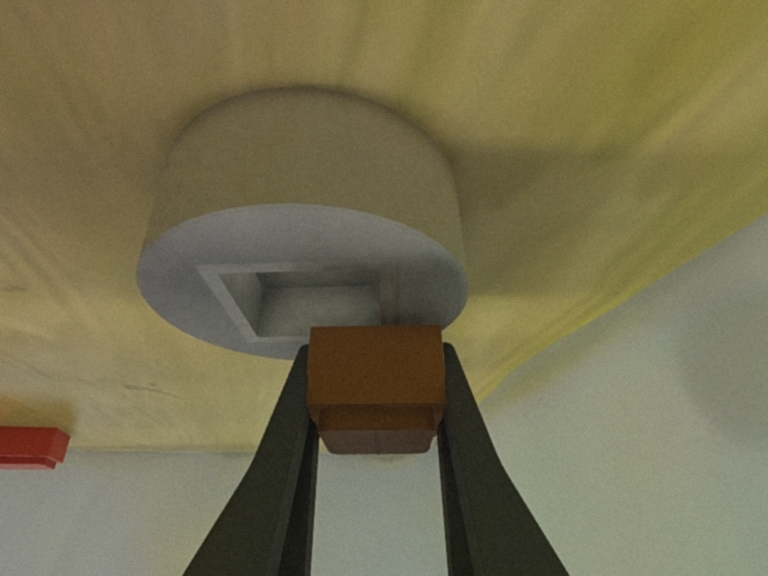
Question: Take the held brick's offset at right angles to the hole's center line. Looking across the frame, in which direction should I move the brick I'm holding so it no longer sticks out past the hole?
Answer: To the left.

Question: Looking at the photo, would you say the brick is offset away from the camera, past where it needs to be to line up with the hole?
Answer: Yes

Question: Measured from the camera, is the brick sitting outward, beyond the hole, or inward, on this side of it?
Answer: Outward

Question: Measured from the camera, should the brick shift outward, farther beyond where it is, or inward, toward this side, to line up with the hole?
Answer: Inward

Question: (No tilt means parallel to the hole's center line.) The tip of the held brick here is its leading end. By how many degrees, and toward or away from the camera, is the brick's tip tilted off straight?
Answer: 2 degrees, away from the camera.
